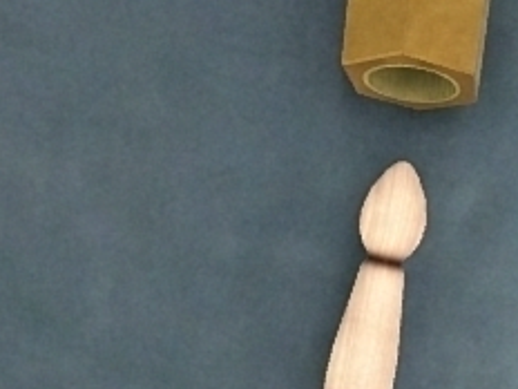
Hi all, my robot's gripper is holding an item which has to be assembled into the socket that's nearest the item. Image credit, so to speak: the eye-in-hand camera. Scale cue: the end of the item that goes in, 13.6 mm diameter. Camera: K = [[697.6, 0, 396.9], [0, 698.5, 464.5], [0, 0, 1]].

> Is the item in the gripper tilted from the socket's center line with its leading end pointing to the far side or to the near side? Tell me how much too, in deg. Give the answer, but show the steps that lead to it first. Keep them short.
If it were straight, the item would be seen about 76° from end-on
It's seen about 86° from end-on
Its tail end leans 86 - 76 = 10° to the far side, so its leading end points to the near side
=> near side, 10 deg
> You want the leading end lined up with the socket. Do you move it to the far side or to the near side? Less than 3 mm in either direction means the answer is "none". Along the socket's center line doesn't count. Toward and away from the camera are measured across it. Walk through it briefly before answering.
Leading end at (405,161), socket at (411,84)
Gap along the axis ≈ 16.9 mm
Pushed straight in, it lands at (415,71)
Its miss has a component of 14.0 px to the near side
Scale that way ≈ 1.85 px/mm
Offset = 14.0 / 1.85 = 7.6 mm
=> far side
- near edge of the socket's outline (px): (413,67)
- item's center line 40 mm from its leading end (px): (367,353)
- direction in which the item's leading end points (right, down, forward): [0.21, -0.92, -0.33]
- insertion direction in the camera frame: [0.12, -0.98, -0.17]
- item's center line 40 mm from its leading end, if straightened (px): (382,359)
